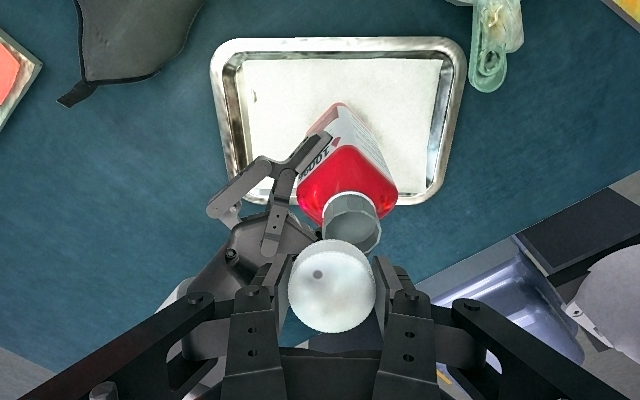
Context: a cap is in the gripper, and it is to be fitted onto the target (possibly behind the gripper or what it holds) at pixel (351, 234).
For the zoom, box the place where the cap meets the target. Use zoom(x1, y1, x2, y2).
zoom(230, 190, 420, 380)
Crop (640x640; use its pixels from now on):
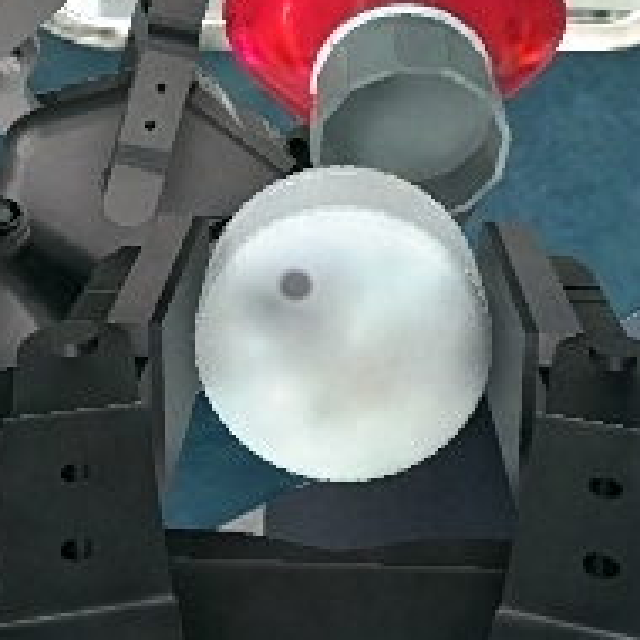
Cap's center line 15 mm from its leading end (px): (342, 341)
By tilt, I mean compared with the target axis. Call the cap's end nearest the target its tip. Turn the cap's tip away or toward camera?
toward
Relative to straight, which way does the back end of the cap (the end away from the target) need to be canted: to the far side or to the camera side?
Far side
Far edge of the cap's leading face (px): (352, 417)
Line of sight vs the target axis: 37.4 deg
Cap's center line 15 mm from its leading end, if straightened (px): (343, 372)
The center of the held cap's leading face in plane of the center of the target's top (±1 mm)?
No
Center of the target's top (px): (409, 149)
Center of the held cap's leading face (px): (342, 293)
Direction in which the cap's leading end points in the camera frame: [0.03, -0.19, 0.98]
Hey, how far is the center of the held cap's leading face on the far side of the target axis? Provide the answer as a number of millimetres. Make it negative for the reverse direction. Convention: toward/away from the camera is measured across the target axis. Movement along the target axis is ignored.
1.6
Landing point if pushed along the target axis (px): (339, 160)
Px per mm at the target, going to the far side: 4.5
